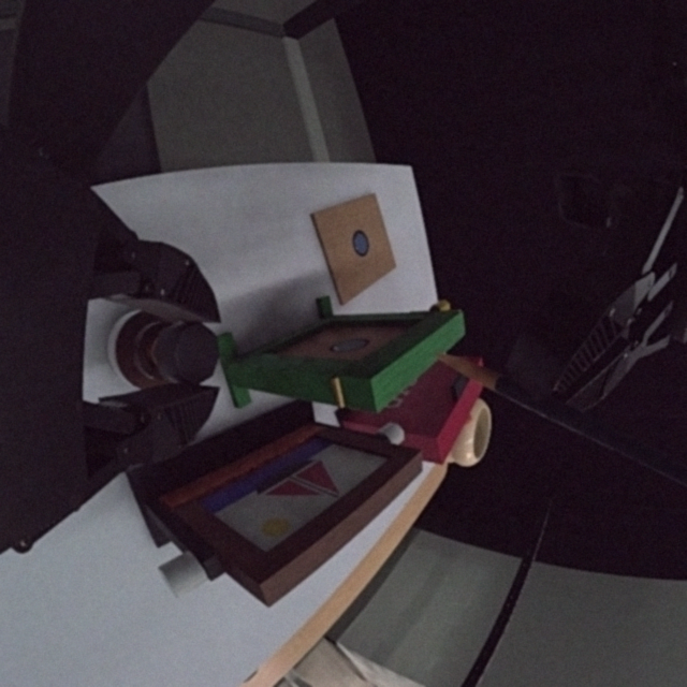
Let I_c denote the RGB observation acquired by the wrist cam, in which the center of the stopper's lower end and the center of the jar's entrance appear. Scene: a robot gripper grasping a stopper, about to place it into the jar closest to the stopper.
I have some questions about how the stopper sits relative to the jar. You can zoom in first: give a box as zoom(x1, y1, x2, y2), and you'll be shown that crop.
zoom(120, 300, 230, 410)
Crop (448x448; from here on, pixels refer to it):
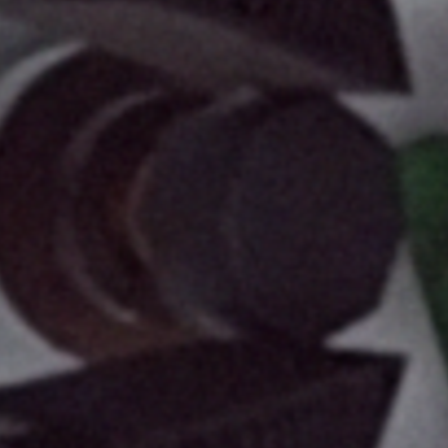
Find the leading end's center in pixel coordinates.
[182, 212]
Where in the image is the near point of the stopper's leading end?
[124, 204]
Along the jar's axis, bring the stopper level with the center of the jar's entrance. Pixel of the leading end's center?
[160, 209]
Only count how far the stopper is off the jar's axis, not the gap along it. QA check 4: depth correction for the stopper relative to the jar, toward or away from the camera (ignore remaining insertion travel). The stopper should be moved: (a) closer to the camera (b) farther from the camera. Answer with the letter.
b
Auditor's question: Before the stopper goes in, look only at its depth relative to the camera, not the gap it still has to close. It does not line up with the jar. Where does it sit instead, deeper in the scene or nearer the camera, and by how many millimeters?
Nearer the camera, 3 mm
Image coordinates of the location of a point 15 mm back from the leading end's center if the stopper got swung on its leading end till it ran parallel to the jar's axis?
[223, 217]
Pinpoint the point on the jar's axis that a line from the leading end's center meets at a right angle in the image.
[204, 212]
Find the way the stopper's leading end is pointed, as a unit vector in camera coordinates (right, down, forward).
[-0.92, -0.02, 0.40]
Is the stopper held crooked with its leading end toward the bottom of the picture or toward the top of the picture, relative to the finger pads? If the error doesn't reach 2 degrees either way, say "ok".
ok
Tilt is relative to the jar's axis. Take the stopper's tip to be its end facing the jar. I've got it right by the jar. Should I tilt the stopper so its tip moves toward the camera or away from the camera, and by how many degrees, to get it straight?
Tip away from the camera, 16°
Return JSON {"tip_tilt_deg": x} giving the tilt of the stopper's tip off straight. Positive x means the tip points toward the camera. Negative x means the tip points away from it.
{"tip_tilt_deg": 16}
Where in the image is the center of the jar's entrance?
[182, 210]
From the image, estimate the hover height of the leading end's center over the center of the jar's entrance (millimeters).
9
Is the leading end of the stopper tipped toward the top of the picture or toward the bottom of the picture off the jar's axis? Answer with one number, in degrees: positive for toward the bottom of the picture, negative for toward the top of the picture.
+2
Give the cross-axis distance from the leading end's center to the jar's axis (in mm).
3
